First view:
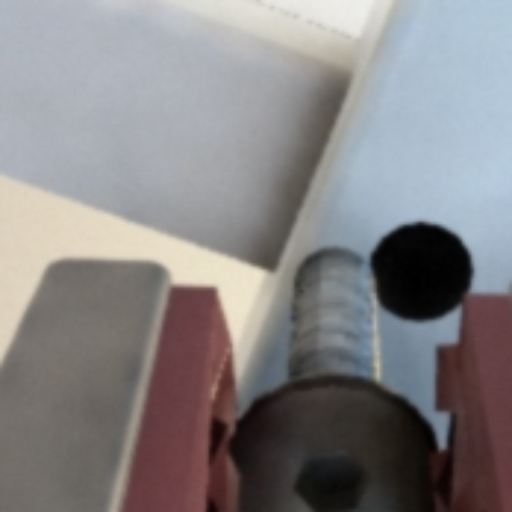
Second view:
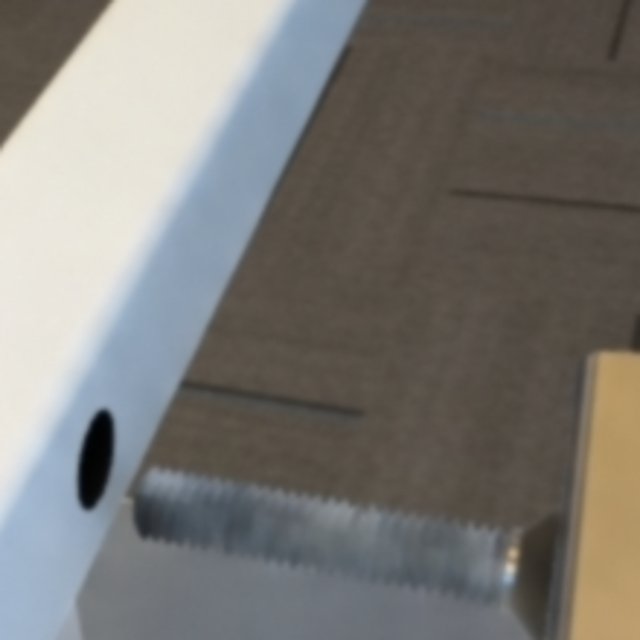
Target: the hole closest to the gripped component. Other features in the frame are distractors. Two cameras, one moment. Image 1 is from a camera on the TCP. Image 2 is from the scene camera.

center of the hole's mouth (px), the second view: (96, 459)
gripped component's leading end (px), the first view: (334, 281)

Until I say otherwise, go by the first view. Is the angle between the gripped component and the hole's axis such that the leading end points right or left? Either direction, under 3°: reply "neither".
neither

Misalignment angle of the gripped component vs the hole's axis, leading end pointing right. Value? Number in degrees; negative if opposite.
-1

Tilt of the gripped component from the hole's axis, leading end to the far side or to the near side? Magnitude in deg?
0°
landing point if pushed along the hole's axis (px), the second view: (113, 496)
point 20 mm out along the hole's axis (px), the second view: (437, 519)

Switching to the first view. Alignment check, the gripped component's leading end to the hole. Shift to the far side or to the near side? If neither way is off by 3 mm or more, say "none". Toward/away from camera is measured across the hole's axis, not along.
none
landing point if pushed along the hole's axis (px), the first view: (335, 269)
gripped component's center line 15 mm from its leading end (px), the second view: (383, 546)
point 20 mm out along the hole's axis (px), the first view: (430, 416)
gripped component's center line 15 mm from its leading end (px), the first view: (332, 385)
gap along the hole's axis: 0.19 cm
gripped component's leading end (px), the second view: (141, 501)
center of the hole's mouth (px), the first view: (420, 272)
